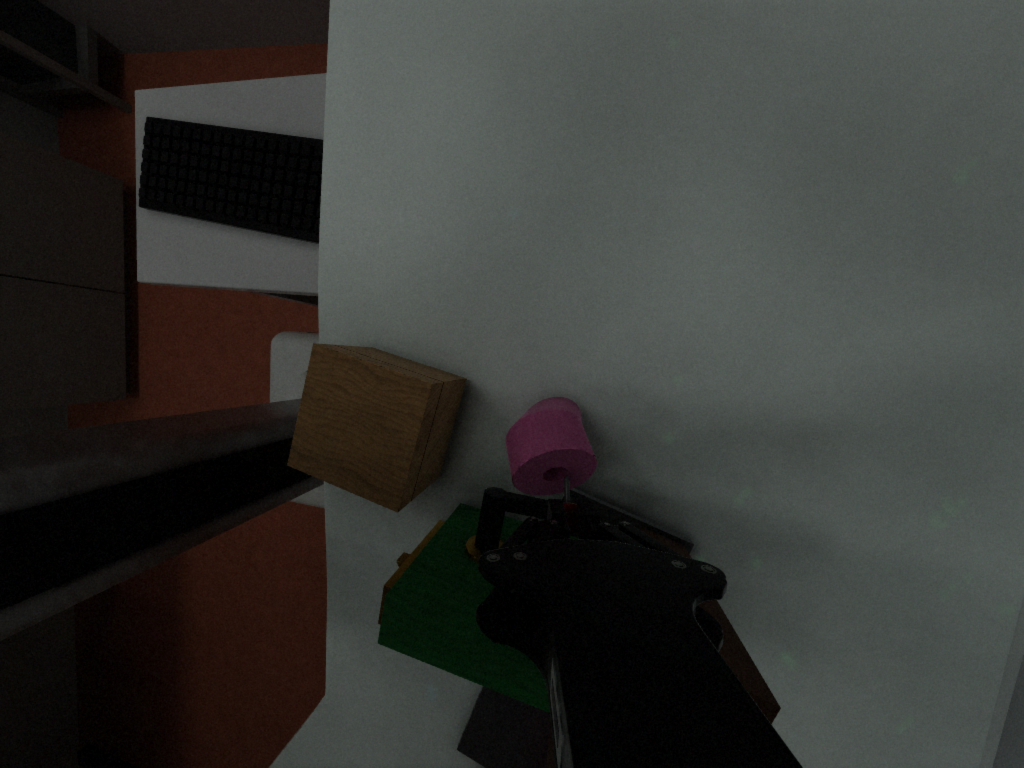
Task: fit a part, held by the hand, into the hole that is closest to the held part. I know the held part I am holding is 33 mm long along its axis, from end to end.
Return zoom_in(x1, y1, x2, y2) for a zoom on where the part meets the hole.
zoom_in(500, 450, 600, 550)
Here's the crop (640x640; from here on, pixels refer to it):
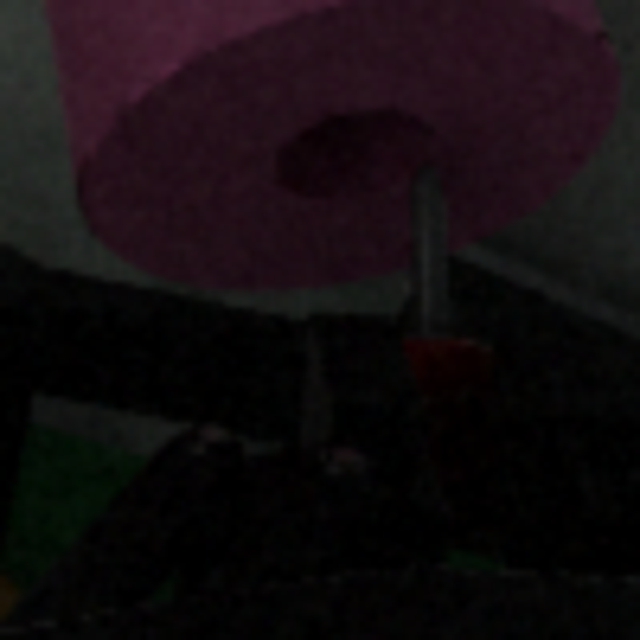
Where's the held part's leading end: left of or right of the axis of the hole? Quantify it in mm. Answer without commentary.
Right, 6.6 mm
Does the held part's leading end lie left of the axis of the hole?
No
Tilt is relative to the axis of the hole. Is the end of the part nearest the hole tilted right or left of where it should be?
right
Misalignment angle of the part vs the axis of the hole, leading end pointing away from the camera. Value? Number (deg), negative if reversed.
-13
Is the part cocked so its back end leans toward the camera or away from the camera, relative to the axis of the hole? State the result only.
Away
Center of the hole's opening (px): (352, 155)
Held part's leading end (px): (425, 162)
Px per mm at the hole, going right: 10.2
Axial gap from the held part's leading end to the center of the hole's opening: 2.6 mm
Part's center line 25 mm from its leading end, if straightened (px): (504, 413)
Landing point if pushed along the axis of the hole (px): (417, 138)
